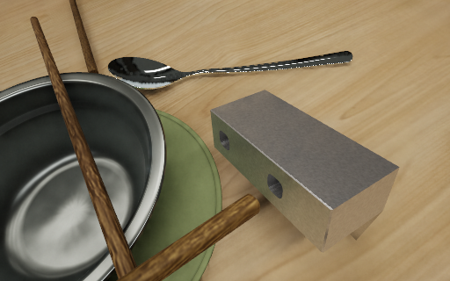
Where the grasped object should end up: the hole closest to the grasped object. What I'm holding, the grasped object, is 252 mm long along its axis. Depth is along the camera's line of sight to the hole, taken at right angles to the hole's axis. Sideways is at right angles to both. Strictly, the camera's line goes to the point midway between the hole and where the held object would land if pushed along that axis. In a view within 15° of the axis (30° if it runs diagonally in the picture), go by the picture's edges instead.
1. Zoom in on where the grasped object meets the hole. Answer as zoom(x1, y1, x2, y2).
zoom(150, 130, 300, 280)
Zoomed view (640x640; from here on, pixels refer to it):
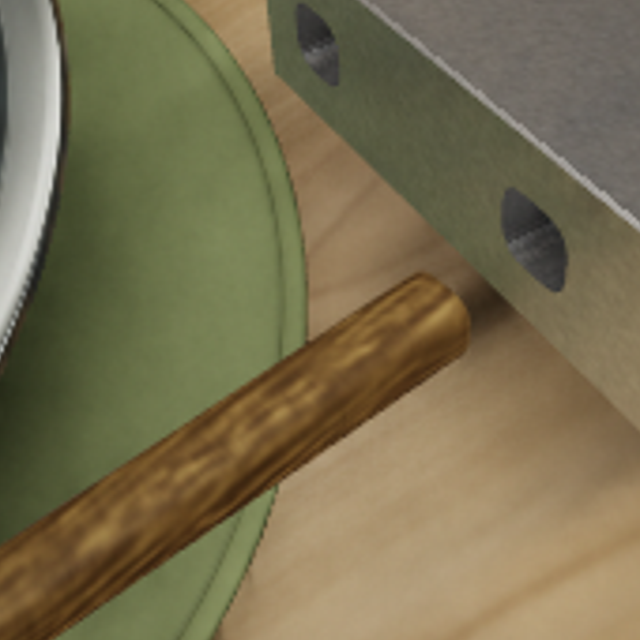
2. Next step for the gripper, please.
Tilt the grasped object's back end 5° toward the top of the picture and 5° further from the camera, pivoting on its leading end. Shift the grasped object 1.7 mm toward the top of the picture and 1.6 mm further from the camera. Then push it straight in.
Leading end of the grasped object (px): (445, 308)
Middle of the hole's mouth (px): (533, 240)
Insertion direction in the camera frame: [0.85, -0.36, 0.39]
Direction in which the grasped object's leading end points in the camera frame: [0.78, -0.40, 0.49]
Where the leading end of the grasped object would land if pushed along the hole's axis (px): (549, 252)
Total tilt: 7°
